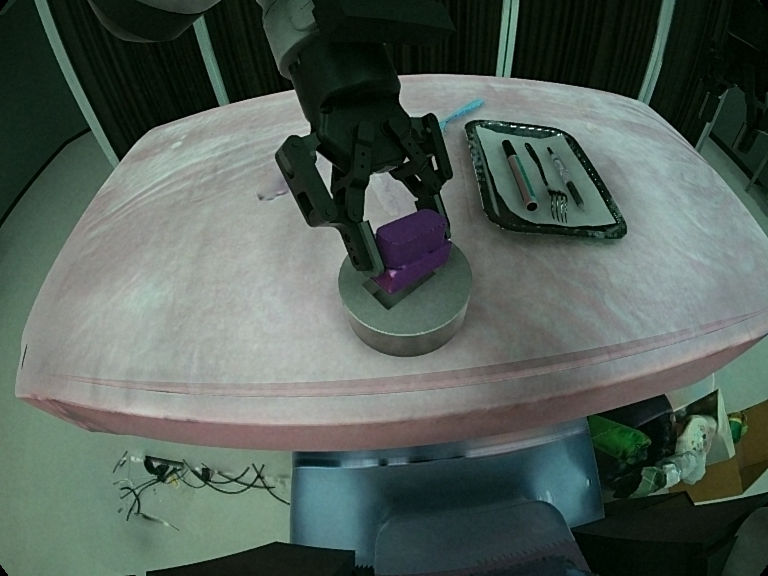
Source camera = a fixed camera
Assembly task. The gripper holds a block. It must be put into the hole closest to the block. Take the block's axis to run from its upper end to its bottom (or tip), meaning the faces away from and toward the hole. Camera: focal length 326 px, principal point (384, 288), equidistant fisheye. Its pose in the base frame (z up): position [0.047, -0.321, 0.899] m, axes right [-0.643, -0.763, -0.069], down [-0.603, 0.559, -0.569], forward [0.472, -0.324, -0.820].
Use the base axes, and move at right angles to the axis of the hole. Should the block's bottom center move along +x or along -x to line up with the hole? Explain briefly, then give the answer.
Move right ≈ -2.1 mm, along [-0.66, -0.75, 0.00]
Move to the far side ≈ 0.8 mm, along [0.75, -0.66, 0.00]
x: -2.1 × -0.66 + 0.8 × 0.75 = 2.0 mm
Answer: +x
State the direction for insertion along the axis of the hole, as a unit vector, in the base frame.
[0.00, 0.00, -1.00]
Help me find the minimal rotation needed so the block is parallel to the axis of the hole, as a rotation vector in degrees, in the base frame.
[-13, -4, 0]
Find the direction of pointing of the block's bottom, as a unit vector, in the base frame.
[-0.07, 0.23, -0.97]
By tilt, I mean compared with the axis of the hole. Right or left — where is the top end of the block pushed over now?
It is pushed over to the right.
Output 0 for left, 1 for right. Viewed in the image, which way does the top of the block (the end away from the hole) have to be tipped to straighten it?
0
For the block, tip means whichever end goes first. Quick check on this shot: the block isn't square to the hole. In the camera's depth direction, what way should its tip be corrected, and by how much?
Away from the camera, 12°
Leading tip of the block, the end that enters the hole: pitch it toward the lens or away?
Away
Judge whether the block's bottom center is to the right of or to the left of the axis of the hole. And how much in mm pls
2.1 mm right
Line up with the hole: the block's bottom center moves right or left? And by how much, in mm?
2.1 mm left
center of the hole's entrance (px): (405, 274)
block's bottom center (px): (407, 266)
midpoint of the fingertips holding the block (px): (409, 254)
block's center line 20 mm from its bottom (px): (410, 245)
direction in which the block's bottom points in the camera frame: [-0.07, 0.72, 0.69]
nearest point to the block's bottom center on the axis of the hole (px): (404, 265)
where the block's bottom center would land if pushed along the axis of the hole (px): (407, 275)
